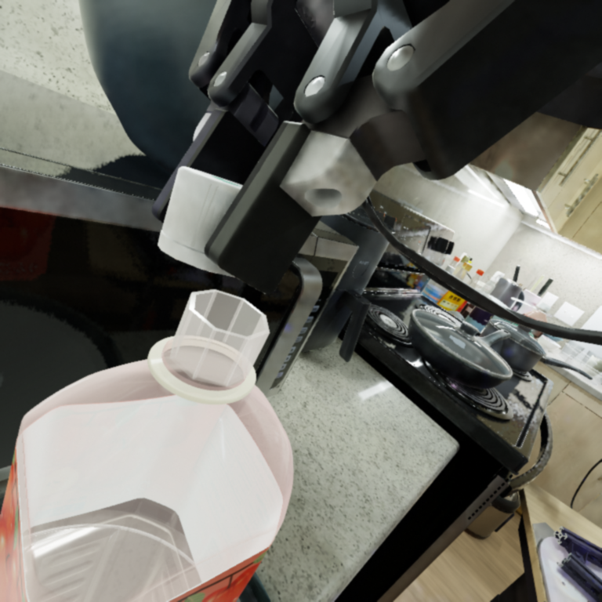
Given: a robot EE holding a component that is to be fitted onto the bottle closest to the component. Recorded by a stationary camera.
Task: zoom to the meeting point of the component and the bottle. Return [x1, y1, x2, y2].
[90, 130, 340, 380]
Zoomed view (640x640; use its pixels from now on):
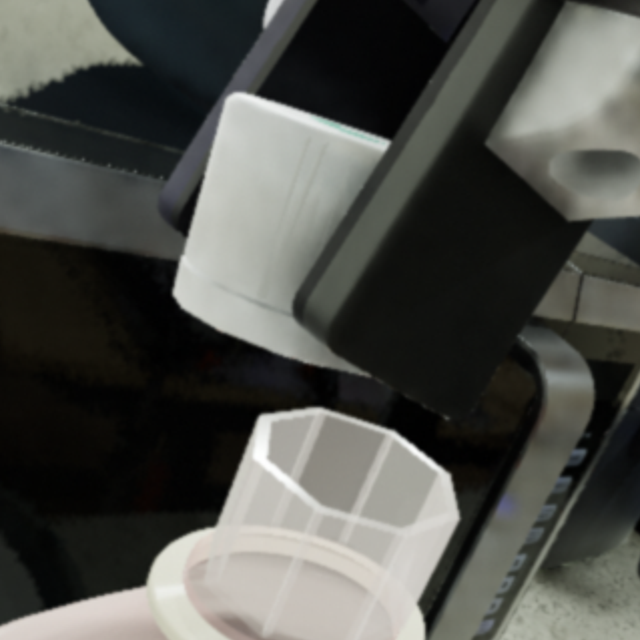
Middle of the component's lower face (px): [318, 334]
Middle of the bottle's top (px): [360, 466]
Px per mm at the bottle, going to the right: 8.9
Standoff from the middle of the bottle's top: 9.6 mm
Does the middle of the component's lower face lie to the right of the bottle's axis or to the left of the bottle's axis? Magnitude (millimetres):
10.1 mm left
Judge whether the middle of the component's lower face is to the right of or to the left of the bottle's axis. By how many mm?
10.1 mm left
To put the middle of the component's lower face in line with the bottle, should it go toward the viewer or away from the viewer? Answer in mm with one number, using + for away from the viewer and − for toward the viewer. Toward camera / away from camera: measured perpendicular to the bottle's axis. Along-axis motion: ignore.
-8.3
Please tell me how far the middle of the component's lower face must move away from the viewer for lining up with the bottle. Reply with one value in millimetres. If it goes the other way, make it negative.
-8.3
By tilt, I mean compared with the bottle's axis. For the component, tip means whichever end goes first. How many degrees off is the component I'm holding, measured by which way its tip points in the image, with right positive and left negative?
6°
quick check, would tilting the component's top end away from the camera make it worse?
yes
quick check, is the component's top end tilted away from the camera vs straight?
yes
